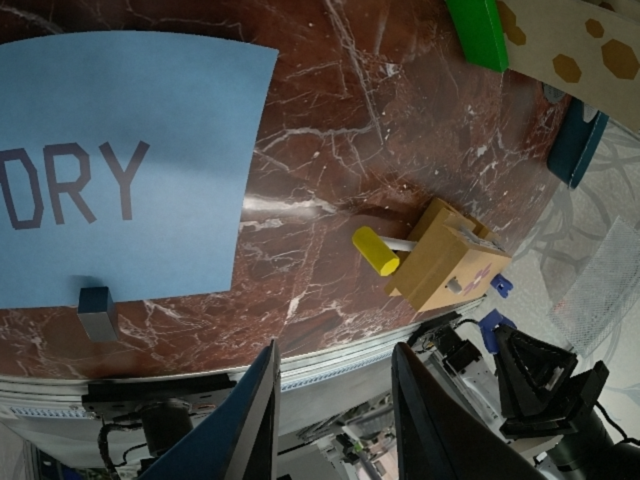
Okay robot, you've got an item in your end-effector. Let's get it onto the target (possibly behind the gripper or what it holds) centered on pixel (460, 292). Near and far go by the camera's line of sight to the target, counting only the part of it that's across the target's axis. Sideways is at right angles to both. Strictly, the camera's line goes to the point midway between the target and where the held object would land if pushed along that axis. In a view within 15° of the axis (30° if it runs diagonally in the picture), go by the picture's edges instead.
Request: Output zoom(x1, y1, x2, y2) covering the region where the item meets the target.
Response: zoom(420, 260, 520, 360)
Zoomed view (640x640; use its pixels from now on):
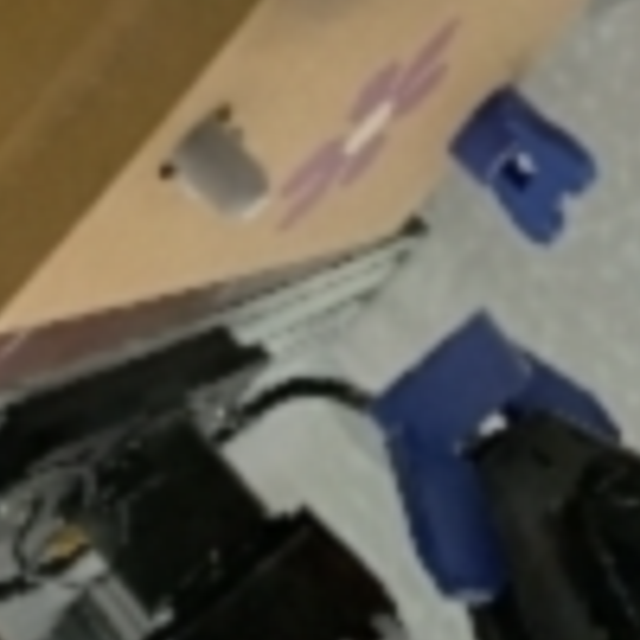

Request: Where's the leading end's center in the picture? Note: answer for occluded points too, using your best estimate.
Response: (422, 356)

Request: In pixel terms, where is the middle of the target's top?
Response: (257, 208)

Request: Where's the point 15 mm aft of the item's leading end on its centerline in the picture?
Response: (485, 440)

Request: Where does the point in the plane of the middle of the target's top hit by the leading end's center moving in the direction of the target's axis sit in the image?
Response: (274, 196)

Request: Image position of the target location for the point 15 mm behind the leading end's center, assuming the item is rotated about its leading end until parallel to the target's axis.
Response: (492, 434)

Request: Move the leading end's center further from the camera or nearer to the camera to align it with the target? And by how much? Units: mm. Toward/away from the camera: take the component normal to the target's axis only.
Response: Can't tell exactly from this view: somewhere between 14.0 mm nearer and 4.0 mm further. I'd look again from closer, or from another side.

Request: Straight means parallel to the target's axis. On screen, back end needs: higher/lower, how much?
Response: Higher, 5°

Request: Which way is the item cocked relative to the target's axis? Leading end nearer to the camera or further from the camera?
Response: Nearer

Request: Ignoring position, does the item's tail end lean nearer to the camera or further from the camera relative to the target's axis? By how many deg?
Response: Further, 7°
